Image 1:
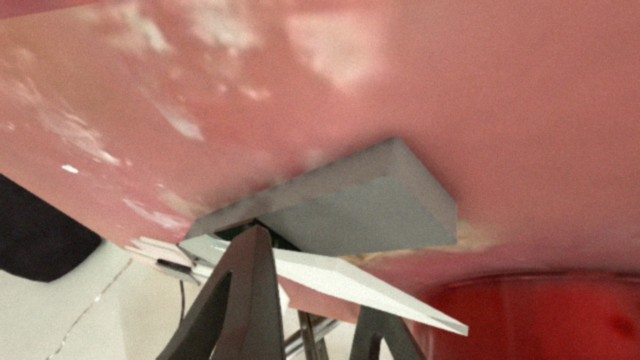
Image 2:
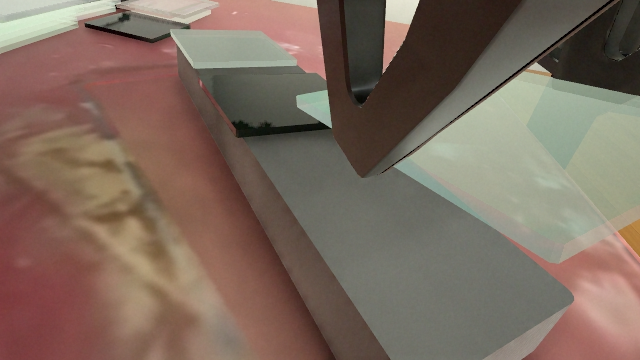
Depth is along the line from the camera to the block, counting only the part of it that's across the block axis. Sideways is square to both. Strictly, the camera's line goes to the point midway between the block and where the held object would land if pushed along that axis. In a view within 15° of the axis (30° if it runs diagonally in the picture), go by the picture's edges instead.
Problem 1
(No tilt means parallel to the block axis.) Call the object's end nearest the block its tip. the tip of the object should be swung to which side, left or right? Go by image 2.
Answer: left

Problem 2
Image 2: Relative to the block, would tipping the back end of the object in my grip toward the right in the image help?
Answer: Yes

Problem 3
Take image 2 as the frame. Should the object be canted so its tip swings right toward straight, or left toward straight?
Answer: Left

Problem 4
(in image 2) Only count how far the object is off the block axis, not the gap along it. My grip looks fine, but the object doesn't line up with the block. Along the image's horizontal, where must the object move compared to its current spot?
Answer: To the left of it.

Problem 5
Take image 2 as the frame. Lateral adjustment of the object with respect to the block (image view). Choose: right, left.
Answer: Left
